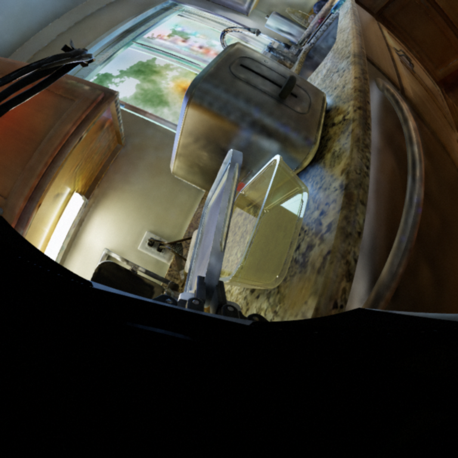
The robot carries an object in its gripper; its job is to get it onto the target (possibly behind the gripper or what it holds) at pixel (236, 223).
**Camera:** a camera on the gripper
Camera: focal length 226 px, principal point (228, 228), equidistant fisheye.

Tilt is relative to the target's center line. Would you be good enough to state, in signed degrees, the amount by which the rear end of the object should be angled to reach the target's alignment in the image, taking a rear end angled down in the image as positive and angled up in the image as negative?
-11°
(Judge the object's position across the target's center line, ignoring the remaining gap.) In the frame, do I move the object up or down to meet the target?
up
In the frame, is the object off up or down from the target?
down
